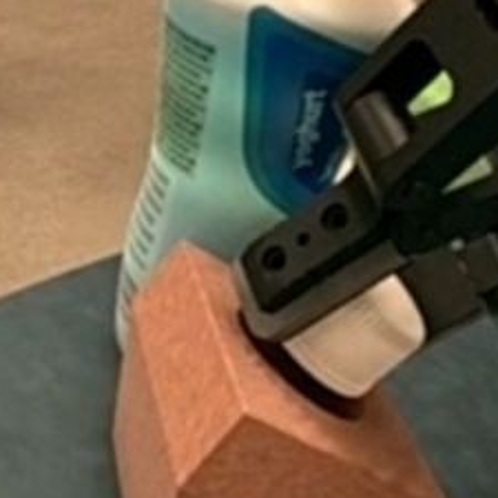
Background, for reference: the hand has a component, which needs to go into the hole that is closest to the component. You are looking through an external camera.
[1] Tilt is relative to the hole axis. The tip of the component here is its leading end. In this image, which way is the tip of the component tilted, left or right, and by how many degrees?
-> Left, 7 degrees

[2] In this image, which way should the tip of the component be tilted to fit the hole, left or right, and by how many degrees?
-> Right, 7 degrees

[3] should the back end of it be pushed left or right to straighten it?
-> left

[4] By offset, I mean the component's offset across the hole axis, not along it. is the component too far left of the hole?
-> yes

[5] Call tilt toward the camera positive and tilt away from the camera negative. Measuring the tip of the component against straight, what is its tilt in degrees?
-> -4°

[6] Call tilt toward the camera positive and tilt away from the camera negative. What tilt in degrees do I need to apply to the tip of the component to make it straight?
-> +4°
